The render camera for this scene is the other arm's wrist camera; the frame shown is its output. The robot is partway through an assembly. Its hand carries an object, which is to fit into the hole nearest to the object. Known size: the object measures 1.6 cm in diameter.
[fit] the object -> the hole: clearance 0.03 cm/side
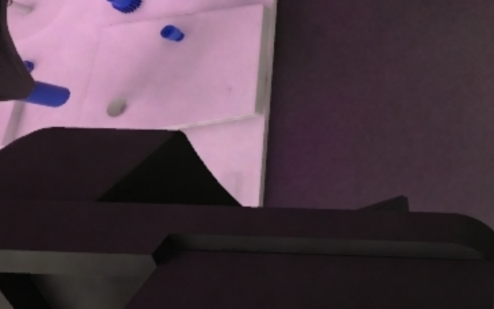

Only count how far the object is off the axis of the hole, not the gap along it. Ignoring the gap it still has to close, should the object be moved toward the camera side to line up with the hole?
Yes
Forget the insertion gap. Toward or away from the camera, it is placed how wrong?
Too far away from the camera
